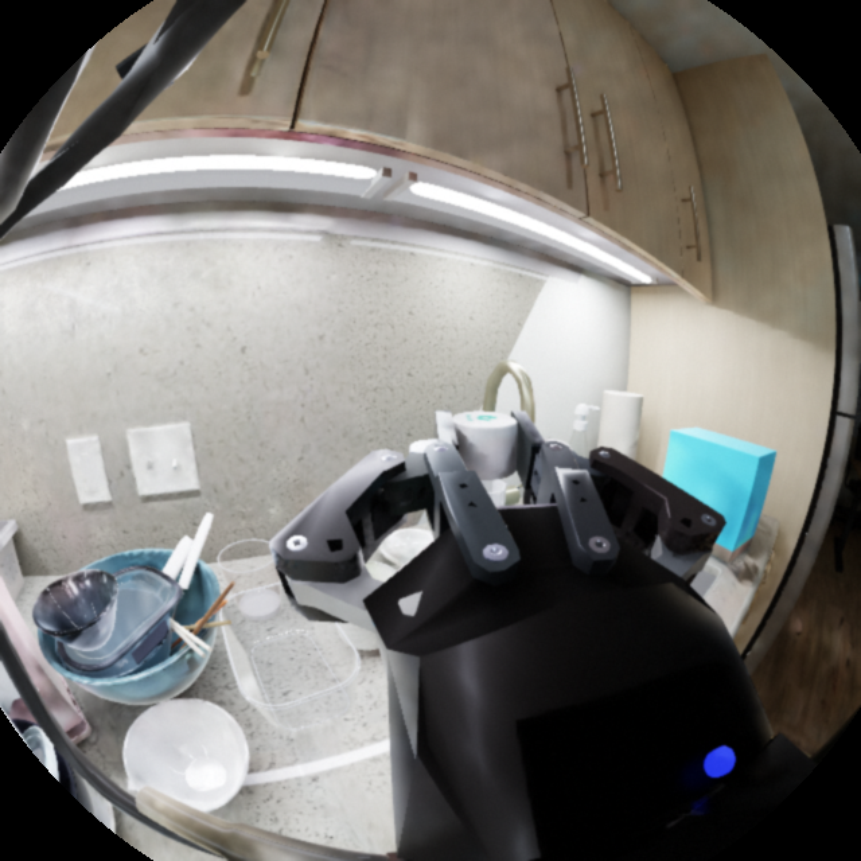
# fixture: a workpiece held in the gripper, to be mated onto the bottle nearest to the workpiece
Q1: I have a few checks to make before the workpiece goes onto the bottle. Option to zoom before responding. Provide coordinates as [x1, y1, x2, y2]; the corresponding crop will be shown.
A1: [390, 360, 560, 530]
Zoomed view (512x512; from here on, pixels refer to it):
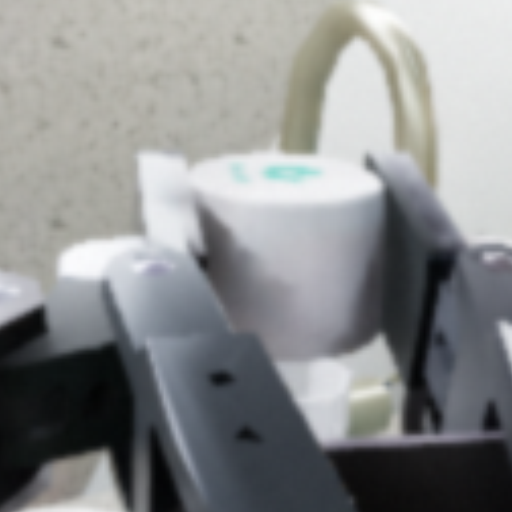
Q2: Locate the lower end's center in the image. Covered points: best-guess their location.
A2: [277, 320]
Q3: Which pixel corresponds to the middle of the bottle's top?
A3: [274, 373]
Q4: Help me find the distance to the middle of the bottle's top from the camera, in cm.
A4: 18.0 cm
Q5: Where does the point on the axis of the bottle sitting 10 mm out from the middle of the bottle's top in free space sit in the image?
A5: [277, 317]
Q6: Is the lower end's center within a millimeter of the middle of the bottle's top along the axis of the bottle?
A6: no
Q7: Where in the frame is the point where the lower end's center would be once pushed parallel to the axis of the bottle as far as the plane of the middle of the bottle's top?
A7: [272, 395]
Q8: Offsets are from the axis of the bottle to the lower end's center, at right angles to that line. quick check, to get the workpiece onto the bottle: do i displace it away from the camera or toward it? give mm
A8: away from the camera, 9.5 mm
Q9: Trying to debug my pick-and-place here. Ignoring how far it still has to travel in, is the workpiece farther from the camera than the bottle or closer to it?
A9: Closer
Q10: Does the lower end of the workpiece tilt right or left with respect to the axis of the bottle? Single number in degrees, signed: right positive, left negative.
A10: 0
